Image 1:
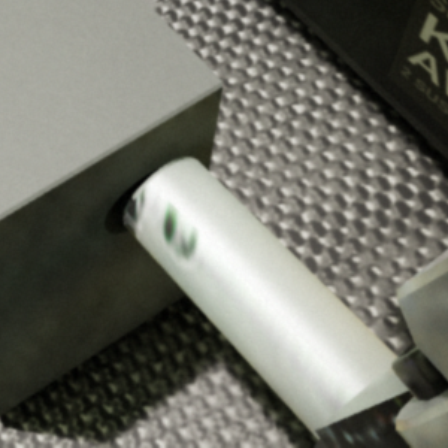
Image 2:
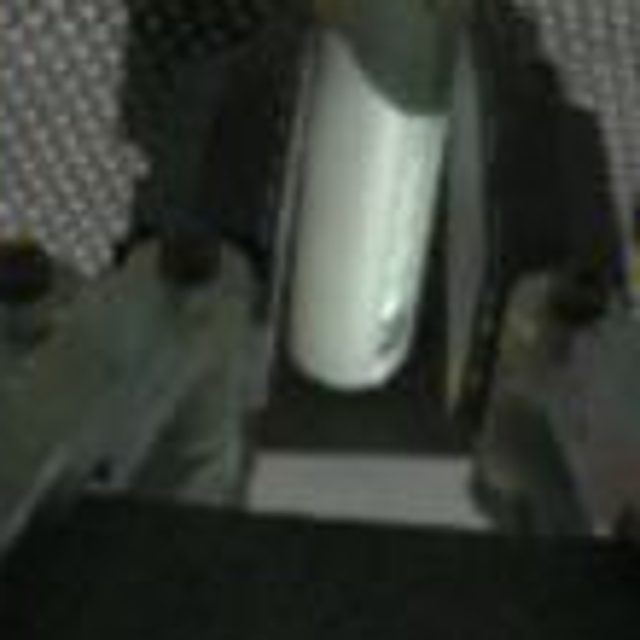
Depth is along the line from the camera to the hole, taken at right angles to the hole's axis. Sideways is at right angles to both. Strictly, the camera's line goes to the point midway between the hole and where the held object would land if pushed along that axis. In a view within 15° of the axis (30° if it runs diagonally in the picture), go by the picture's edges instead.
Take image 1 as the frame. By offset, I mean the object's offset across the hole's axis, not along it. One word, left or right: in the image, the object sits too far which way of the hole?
right
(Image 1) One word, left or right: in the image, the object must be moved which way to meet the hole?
left
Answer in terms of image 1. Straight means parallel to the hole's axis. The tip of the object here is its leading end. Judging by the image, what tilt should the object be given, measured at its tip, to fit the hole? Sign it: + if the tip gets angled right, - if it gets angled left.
4°
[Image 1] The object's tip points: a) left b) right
a
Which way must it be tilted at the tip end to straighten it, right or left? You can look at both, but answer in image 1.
right
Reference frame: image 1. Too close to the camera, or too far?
Too close.
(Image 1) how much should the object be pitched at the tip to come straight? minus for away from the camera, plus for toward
-3°
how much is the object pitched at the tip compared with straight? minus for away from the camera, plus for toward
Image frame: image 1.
+3°
